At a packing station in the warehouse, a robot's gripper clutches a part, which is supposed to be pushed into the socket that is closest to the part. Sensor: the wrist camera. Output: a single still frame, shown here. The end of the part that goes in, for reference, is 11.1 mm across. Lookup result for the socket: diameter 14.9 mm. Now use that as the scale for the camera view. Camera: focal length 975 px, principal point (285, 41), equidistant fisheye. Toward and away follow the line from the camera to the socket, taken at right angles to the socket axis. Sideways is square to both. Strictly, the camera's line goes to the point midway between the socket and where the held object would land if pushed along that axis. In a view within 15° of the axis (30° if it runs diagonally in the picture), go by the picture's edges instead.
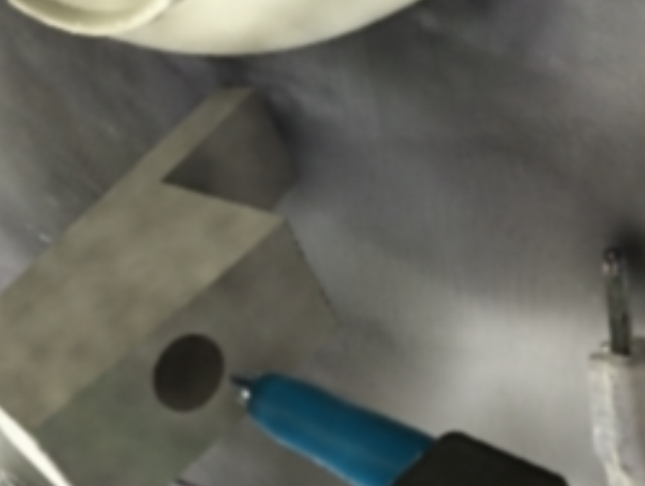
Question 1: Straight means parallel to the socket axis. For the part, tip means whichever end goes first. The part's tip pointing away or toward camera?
away
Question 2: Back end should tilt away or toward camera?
away
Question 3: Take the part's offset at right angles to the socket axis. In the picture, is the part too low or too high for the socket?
It's too high in the picture.
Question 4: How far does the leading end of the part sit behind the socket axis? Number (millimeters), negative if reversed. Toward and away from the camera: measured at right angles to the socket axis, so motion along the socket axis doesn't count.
+5
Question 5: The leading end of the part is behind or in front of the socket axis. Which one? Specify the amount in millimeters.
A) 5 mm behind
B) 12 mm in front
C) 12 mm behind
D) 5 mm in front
A
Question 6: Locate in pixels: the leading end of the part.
(233, 379)
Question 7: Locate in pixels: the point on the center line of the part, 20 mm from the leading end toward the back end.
(296, 412)
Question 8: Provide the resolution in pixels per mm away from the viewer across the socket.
4.5
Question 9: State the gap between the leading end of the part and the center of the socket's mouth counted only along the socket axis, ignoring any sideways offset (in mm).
5
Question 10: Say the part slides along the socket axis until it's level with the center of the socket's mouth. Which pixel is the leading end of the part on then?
(218, 371)
